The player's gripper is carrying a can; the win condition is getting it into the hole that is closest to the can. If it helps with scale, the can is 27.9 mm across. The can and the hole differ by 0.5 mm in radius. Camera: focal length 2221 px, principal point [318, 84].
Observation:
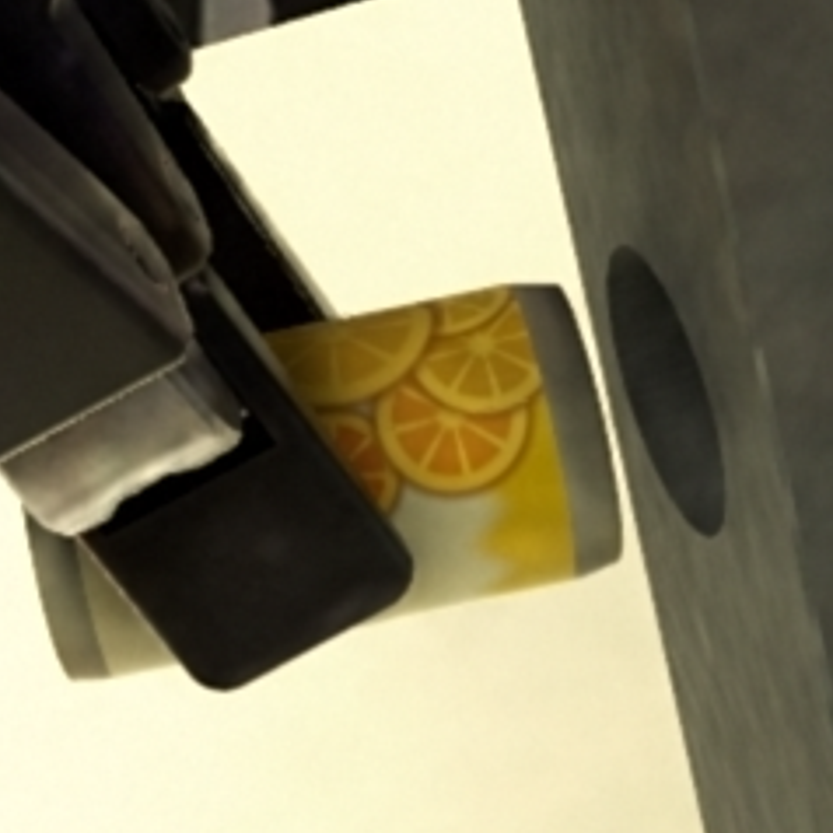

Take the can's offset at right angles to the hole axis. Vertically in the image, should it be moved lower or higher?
Higher

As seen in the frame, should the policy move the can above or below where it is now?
Above

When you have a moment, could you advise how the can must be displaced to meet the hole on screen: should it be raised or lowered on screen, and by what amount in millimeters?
Raised, 1 mm

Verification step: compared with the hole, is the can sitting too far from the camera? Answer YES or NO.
NO

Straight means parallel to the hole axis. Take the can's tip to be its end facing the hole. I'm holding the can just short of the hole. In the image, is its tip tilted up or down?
Down

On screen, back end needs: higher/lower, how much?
Lower, 4.8°

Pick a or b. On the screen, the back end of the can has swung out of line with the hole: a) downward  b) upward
b

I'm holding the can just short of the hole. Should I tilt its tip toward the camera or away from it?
Away from the camera.

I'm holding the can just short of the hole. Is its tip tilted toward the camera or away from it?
Toward the camera.
